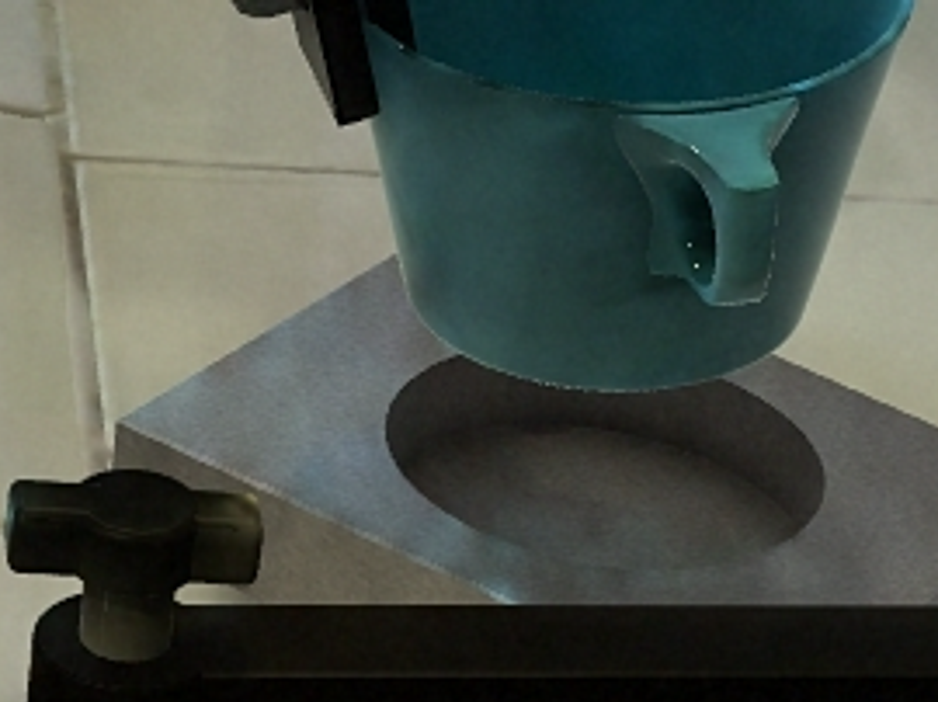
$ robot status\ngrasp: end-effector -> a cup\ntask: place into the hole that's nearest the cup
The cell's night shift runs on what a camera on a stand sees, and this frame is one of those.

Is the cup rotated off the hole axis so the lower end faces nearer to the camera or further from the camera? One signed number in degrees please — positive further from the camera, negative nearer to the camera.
1
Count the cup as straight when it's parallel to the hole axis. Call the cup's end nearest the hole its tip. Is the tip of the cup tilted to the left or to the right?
The tip is tilted to the right.
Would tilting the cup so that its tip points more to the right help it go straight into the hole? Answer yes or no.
no
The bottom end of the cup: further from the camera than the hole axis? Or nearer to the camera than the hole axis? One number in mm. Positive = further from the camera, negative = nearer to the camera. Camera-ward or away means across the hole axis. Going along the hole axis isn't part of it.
-12
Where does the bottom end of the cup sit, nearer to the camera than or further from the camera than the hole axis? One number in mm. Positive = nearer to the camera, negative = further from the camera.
12
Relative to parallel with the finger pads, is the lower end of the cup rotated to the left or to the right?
left
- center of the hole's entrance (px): [606, 451]
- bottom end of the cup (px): [605, 298]
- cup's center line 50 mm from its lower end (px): [617, 39]
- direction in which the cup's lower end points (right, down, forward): [-0.06, 0.81, 0.58]
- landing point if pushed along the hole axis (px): [578, 482]
